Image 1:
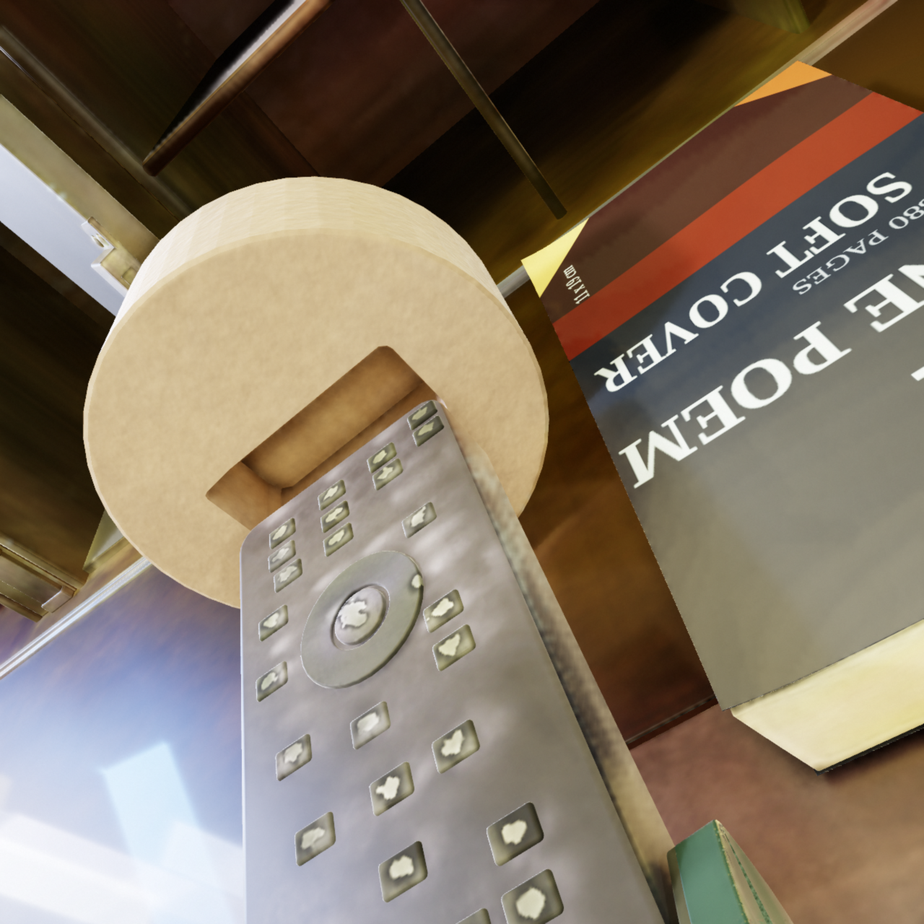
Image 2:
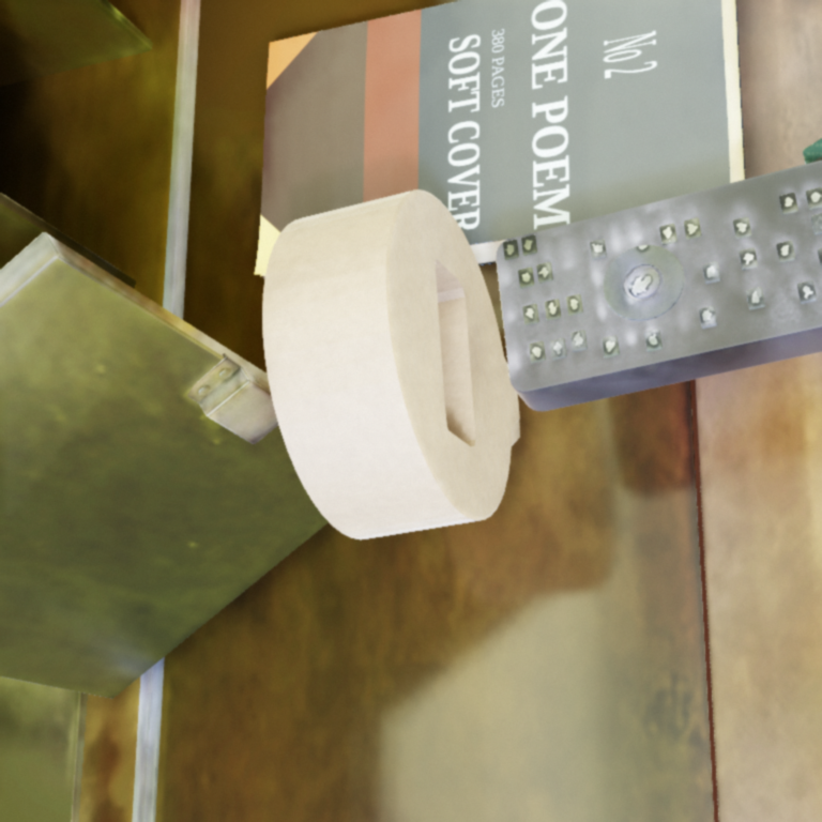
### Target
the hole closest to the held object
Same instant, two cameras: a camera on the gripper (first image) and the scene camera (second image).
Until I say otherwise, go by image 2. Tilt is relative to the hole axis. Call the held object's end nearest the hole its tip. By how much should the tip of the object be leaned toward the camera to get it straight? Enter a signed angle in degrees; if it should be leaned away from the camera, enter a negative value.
-3°
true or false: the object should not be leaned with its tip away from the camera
false
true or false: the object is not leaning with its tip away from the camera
true
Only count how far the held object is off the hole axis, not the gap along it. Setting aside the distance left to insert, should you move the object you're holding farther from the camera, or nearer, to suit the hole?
Nearer
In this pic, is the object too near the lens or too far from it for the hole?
Too far
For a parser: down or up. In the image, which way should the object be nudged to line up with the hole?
down
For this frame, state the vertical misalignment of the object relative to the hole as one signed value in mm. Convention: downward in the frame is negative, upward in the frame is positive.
+5 mm
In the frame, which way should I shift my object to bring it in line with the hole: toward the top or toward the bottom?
bottom
